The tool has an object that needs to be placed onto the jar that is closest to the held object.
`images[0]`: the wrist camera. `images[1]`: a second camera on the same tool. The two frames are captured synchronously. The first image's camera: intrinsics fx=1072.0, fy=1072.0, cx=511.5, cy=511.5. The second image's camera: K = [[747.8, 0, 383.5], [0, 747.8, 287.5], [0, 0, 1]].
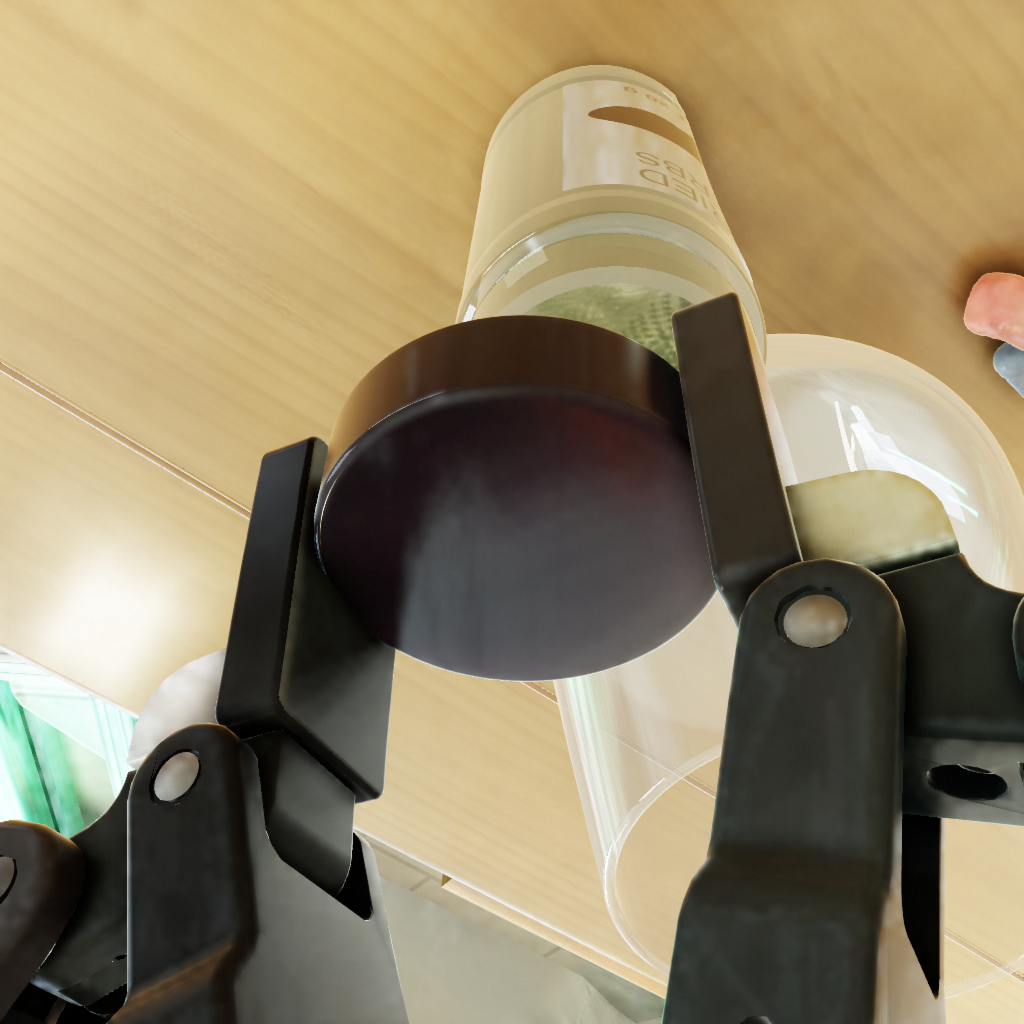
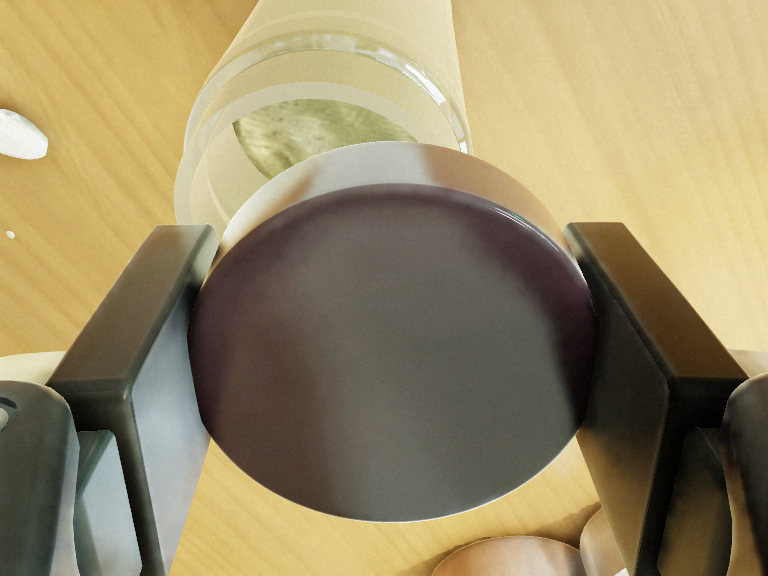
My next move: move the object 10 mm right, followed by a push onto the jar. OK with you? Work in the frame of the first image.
No. Tilt the object's tail end 7 degrees towards the camera, pivoting on its leading end. Then make that move, and push it straight on.
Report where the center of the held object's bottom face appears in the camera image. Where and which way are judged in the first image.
[524, 479]
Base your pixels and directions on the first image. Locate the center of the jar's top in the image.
[611, 413]
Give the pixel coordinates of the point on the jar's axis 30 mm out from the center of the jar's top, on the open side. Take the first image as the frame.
[622, 565]
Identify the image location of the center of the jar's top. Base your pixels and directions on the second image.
[321, 221]
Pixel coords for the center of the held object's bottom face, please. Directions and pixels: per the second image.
[392, 317]
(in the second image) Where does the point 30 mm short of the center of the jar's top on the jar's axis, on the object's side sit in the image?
[294, 384]
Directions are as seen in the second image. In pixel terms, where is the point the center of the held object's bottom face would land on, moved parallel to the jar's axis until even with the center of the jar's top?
[393, 246]
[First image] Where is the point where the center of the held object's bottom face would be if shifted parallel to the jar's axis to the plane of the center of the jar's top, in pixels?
[527, 412]
